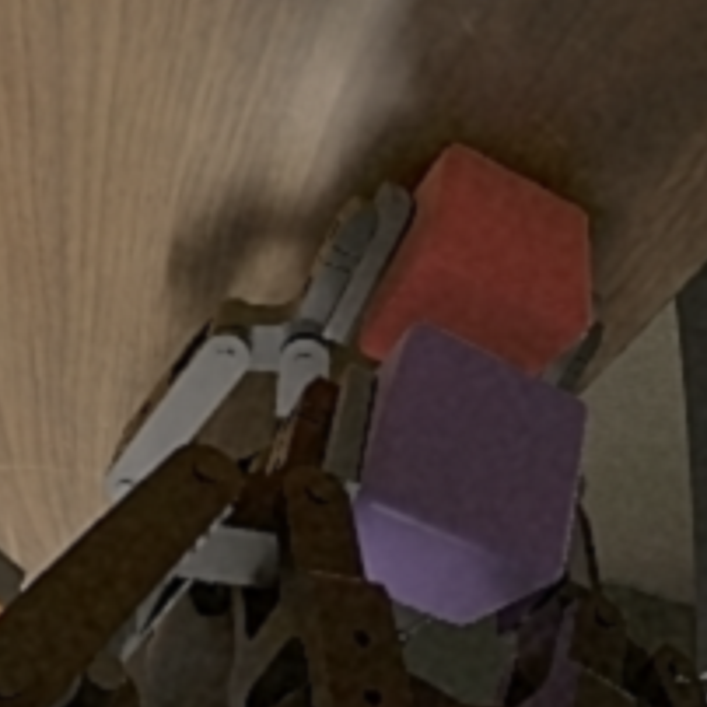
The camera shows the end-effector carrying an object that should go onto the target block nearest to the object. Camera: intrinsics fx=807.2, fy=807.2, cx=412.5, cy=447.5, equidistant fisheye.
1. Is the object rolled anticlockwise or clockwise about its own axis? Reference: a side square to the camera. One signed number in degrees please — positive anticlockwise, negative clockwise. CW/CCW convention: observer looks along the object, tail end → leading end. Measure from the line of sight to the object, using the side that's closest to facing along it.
-19
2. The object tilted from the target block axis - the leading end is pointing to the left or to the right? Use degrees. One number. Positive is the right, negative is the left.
+7
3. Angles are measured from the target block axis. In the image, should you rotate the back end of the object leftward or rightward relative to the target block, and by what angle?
Rightward, 7°
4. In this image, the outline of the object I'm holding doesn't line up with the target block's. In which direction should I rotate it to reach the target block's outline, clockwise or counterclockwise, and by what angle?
Clockwise, 3°.
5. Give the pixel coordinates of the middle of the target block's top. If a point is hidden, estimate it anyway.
[469, 342]
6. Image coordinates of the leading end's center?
[463, 402]
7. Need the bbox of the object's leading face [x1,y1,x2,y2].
[348, 312, 592, 473]
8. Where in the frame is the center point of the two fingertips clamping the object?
[440, 462]
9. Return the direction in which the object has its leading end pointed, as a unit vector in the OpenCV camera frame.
[0.24, -0.82, 0.51]
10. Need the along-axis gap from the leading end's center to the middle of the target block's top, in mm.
17.3 mm
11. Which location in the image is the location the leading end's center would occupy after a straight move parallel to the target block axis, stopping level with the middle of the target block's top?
[470, 342]
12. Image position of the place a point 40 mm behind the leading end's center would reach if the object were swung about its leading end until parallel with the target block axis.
[444, 569]
